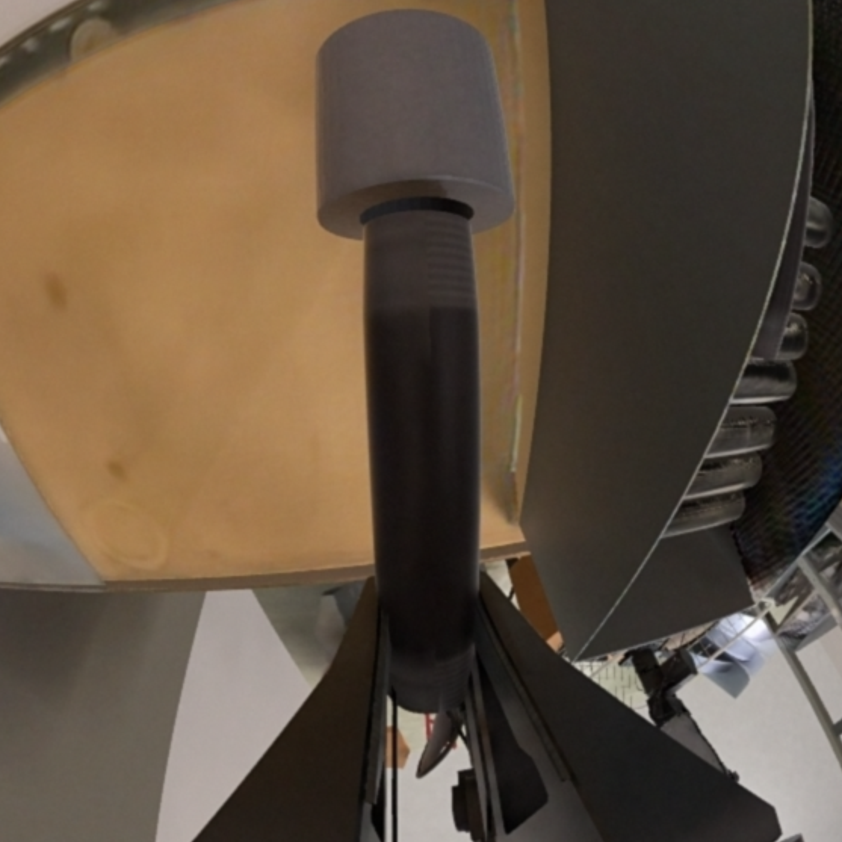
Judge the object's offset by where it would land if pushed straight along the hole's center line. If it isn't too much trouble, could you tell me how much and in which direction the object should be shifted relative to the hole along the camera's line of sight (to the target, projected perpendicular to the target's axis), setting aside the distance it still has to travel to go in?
15.8 mm away from the camera
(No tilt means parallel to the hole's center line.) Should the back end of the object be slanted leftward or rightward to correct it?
It should be slanted rightward.
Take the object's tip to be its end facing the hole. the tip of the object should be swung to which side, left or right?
left
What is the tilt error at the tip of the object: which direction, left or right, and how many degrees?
Right, 2°
